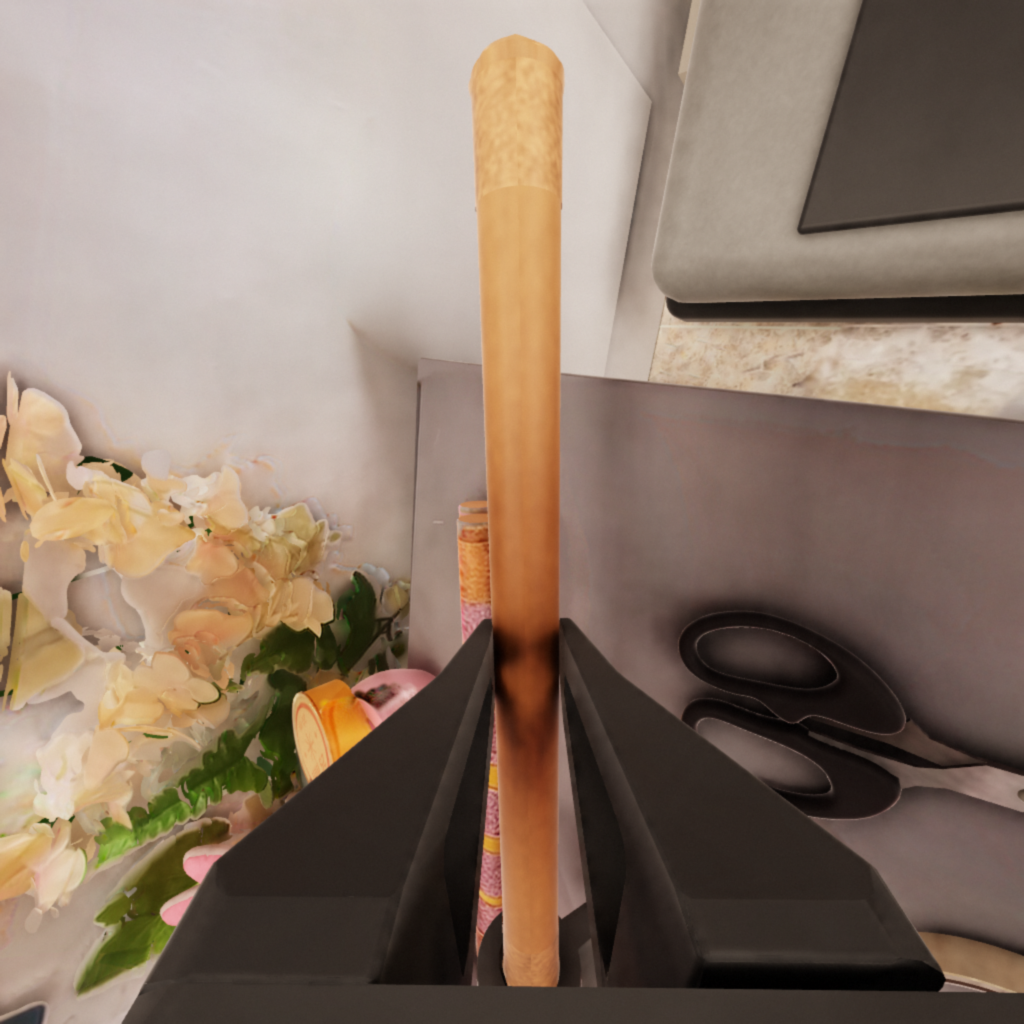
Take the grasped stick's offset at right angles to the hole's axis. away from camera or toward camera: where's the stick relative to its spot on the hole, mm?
toward camera, 2.1 mm

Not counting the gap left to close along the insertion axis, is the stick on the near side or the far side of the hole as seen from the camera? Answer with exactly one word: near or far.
near

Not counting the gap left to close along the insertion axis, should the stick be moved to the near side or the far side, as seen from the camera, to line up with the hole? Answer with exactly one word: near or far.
far

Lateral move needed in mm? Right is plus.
-0.8 mm

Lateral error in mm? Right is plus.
0.8 mm

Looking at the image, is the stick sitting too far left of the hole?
No
